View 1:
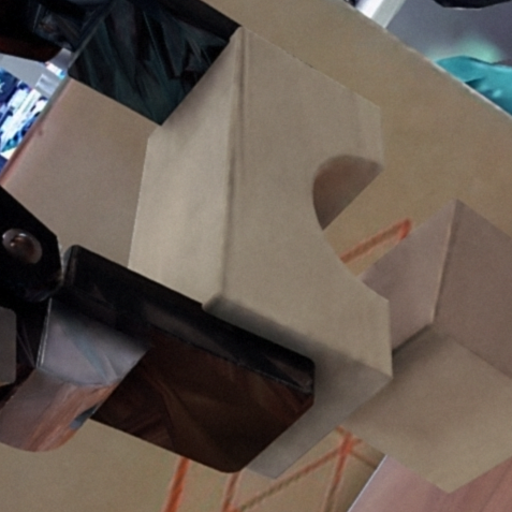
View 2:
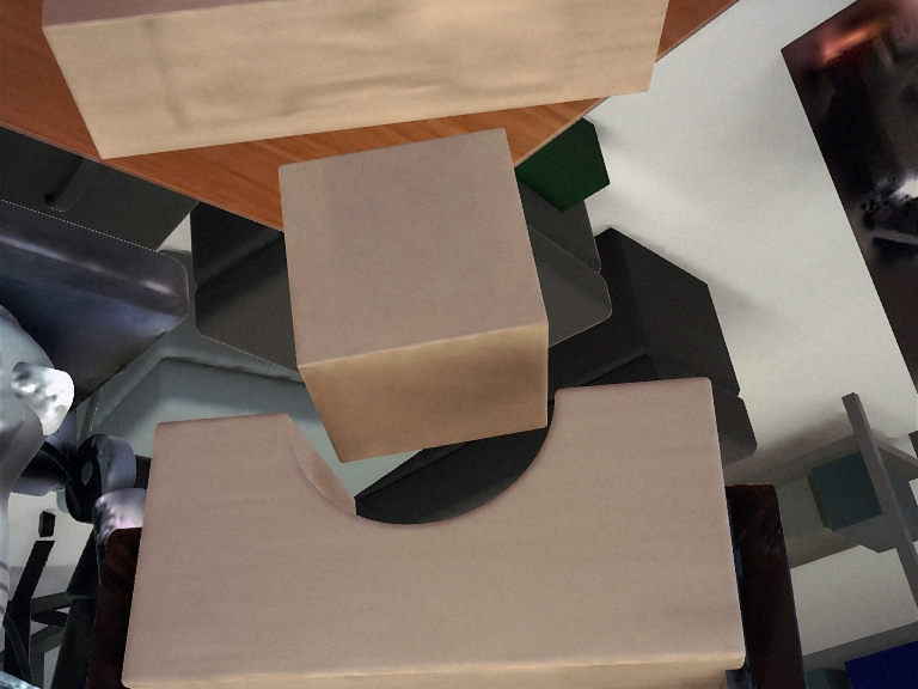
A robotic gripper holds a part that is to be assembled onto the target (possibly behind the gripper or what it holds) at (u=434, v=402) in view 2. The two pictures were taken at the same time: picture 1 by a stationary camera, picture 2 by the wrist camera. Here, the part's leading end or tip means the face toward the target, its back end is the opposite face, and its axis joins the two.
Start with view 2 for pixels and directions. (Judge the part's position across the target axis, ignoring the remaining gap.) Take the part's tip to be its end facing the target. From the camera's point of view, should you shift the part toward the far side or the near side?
The far side

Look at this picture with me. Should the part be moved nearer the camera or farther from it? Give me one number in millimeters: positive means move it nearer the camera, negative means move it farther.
-3 mm

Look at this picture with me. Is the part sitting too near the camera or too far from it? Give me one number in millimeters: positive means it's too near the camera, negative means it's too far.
+3 mm

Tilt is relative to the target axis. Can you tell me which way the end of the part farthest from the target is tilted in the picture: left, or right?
Left

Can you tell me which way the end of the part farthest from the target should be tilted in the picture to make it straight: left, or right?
Right

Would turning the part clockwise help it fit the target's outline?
Yes.
